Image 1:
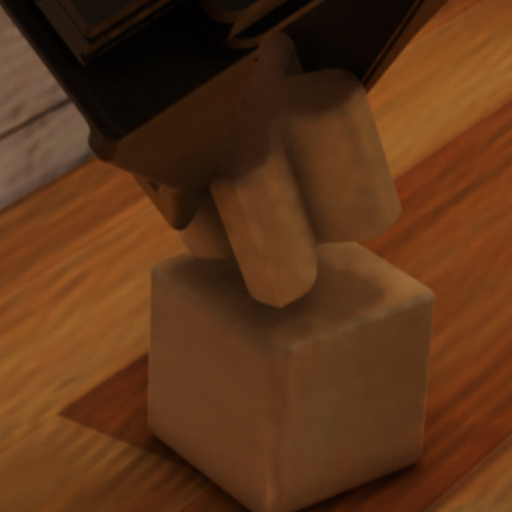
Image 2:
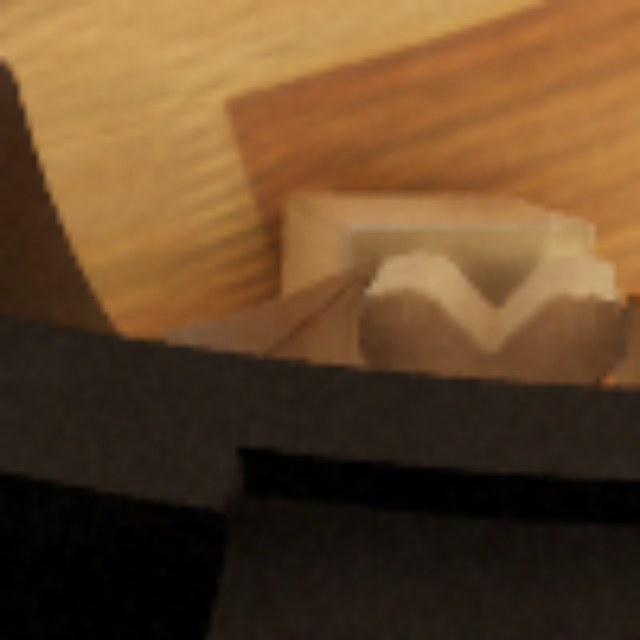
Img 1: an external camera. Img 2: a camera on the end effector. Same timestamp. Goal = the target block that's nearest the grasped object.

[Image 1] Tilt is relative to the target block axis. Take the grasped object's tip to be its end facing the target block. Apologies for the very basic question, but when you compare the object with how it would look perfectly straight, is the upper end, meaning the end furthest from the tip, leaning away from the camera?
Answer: No
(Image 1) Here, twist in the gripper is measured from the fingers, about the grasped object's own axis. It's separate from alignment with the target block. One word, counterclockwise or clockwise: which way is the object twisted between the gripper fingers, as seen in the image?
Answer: counterclockwise
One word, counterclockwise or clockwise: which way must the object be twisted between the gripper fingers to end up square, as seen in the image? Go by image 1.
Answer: clockwise
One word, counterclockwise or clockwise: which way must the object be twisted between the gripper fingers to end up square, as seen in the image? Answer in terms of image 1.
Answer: clockwise
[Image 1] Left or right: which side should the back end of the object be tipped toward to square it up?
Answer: Right
